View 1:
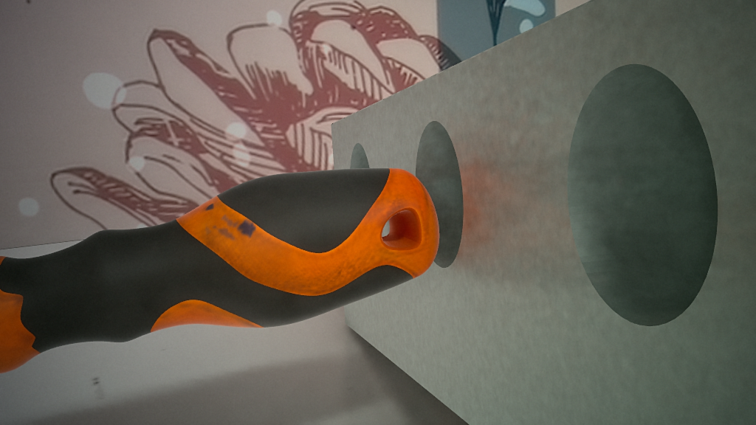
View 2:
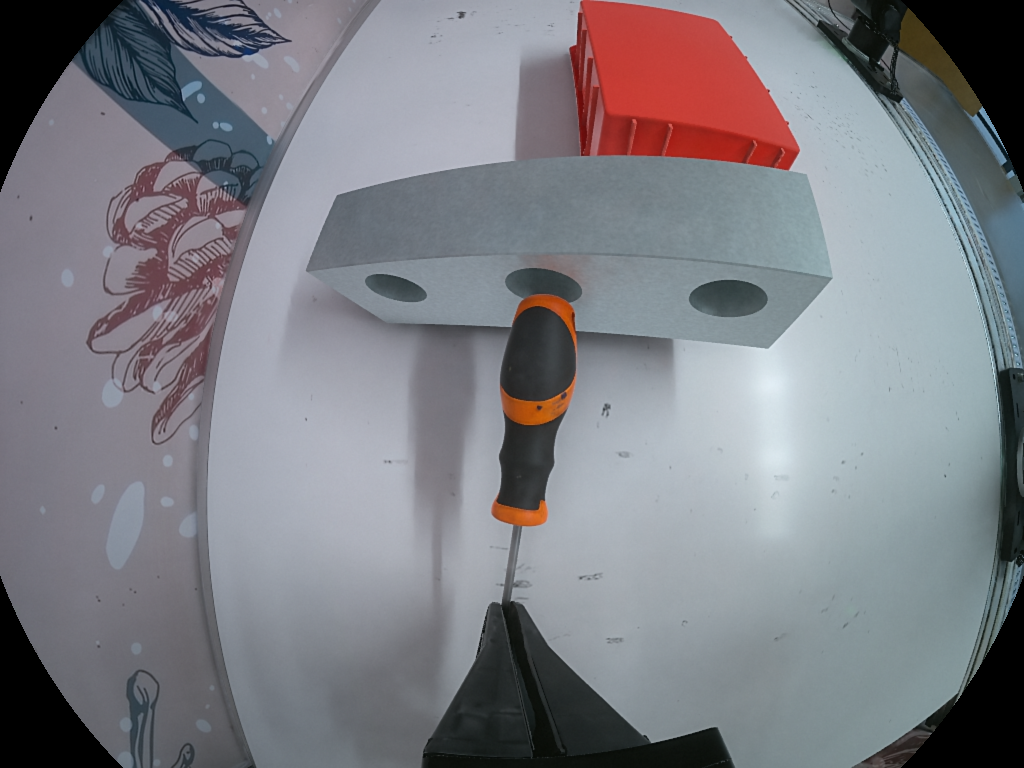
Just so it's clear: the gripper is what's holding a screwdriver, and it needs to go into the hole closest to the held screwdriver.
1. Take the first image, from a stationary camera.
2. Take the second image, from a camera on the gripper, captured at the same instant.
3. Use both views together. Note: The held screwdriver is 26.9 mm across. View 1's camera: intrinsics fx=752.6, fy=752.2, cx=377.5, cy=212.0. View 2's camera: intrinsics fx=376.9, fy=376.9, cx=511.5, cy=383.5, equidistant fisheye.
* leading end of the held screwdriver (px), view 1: [432, 216]
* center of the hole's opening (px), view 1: [437, 194]
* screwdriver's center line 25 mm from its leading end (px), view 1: [304, 245]
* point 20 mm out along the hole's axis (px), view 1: [334, 202]
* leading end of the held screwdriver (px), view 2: [548, 296]
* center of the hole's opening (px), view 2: [543, 287]
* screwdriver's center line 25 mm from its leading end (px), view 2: [539, 364]
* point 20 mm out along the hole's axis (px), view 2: [534, 340]
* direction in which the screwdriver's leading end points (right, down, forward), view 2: [0.14, -0.99, 0.05]
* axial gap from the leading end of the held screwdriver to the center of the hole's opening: 2 mm
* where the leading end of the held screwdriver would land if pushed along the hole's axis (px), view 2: [548, 292]
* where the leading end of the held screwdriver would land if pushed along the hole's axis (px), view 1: [440, 215]

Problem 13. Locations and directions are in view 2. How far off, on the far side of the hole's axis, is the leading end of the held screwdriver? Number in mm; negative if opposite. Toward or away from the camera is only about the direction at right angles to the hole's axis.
4

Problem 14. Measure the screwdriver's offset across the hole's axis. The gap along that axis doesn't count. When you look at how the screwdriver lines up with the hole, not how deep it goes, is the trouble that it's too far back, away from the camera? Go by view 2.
Yes

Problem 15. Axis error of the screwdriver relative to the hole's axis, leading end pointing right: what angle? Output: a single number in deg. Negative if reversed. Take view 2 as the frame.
-2

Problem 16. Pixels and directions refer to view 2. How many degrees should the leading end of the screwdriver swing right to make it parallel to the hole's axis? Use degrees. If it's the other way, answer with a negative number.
2

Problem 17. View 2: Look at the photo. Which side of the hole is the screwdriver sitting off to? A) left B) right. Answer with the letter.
B

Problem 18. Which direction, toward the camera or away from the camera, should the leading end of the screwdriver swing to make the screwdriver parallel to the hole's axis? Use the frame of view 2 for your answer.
away

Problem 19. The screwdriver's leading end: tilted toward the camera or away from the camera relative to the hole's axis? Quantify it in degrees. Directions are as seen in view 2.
8 deg toward

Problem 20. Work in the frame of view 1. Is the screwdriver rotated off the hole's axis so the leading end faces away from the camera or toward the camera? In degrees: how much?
1 deg toward
